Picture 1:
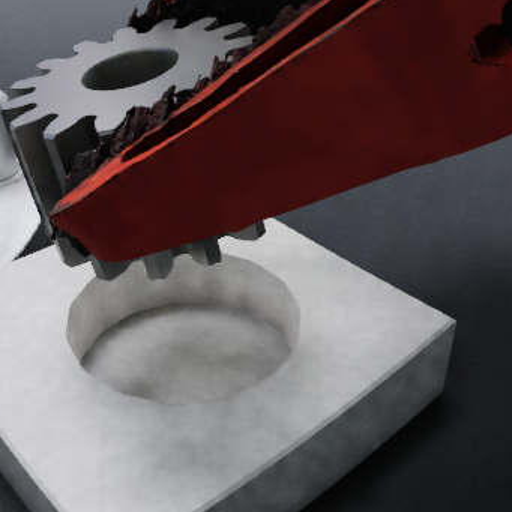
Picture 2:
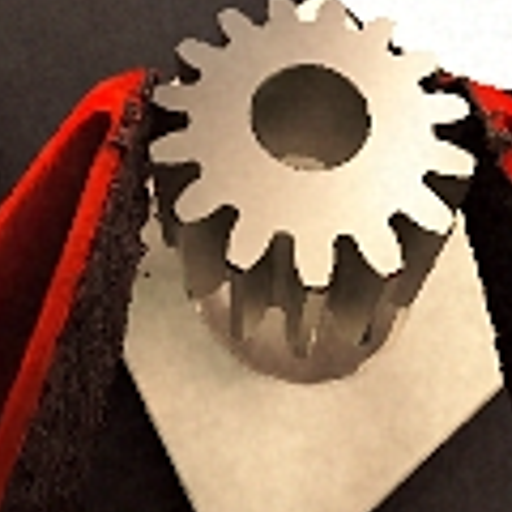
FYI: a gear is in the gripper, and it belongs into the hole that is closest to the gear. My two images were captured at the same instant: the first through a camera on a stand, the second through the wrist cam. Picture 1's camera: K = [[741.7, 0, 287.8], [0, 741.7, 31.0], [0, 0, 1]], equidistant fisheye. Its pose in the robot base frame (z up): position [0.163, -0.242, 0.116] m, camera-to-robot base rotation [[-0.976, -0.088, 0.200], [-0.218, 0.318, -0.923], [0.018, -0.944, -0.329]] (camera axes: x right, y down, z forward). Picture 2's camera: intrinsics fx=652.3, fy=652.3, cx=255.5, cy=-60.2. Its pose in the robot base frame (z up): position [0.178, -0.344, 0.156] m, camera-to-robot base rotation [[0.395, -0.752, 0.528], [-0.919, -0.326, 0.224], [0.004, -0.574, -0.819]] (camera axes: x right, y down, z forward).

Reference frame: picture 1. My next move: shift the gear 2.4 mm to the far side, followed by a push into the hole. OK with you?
No. Swing the gear's back end 12 degrees right, pivoting on its leading end. Then make that move, and slide it straight in.
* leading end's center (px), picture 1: [169, 203]
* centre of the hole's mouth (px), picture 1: [182, 317]
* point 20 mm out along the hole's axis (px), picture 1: [176, 232]
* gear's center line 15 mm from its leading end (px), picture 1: [146, 125]
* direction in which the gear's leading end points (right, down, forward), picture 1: [0.18, 0.92, 0.34]
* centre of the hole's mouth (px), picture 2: [302, 242]
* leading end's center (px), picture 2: [297, 201]
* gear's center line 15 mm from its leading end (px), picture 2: [304, 153]
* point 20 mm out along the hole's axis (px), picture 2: [310, 218]
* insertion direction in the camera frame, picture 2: [0.00, 0.57, 0.82]
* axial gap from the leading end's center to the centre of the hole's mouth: 27.9 mm
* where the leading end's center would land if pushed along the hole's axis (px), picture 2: [289, 237]
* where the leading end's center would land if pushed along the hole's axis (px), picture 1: [179, 325]
